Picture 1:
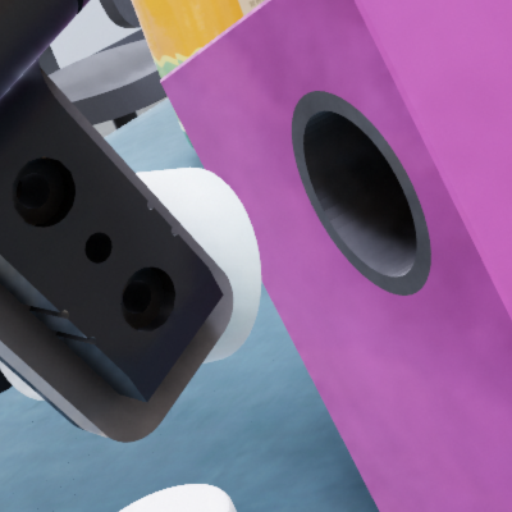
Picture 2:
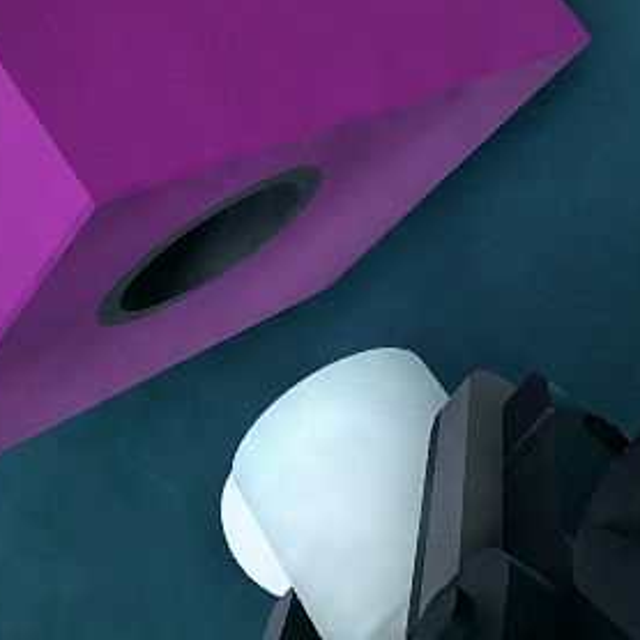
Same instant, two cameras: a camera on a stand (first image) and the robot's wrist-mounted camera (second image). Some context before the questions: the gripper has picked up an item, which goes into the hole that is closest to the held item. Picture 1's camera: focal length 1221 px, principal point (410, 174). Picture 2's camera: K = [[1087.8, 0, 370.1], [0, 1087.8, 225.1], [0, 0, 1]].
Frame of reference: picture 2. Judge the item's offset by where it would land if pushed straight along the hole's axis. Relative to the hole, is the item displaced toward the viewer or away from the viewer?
Toward the viewer
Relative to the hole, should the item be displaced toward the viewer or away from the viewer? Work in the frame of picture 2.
Away from the viewer
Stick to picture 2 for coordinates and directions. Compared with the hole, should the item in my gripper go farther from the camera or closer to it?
It should go farther from the camera.
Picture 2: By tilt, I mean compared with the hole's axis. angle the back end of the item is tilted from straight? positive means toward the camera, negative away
+24°
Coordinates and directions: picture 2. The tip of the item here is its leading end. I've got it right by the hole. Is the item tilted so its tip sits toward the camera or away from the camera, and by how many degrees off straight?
Tip away from the camera, 24°
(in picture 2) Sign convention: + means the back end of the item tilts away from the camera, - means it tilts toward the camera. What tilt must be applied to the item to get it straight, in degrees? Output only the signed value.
+24
